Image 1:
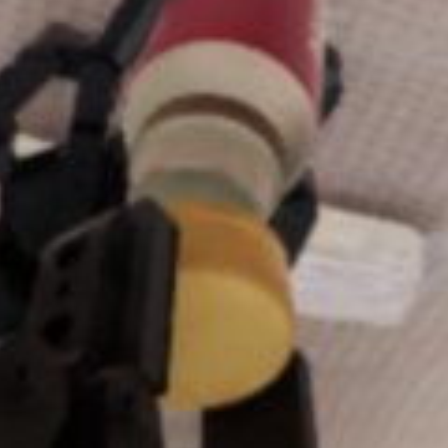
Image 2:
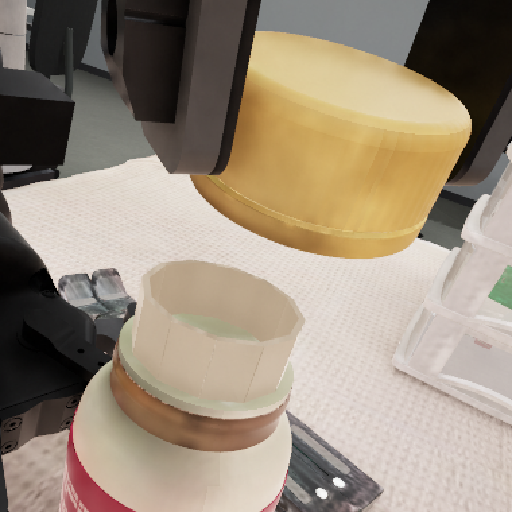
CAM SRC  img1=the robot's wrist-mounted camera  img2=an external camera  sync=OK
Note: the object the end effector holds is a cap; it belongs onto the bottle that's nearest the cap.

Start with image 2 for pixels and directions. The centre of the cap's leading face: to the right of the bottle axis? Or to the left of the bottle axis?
Right

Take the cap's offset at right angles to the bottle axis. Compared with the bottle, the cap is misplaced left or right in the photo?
Right

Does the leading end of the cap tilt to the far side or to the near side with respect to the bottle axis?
Far side

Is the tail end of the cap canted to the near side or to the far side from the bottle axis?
Near side

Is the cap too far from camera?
No

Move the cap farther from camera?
Yes

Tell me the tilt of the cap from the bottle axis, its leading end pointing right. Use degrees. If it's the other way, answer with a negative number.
0

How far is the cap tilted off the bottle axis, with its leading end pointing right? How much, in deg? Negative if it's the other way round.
0
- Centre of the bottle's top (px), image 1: (196, 219)
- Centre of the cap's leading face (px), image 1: (190, 275)
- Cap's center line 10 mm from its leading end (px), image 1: (191, 313)
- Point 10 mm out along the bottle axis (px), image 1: (189, 249)
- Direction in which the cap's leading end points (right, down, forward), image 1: [-0.06, -0.56, 0.83]
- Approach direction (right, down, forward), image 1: [0.13, -0.56, 0.82]
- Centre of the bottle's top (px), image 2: (225, 297)
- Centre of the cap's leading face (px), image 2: (303, 189)
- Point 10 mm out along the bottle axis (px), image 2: (238, 252)
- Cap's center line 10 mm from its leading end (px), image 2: (325, 130)
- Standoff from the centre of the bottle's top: 25.3 mm
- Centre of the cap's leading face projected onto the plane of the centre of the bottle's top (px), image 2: (259, 316)
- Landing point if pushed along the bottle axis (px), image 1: (208, 195)

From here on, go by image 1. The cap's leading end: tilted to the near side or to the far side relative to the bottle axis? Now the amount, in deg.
2° to the far side
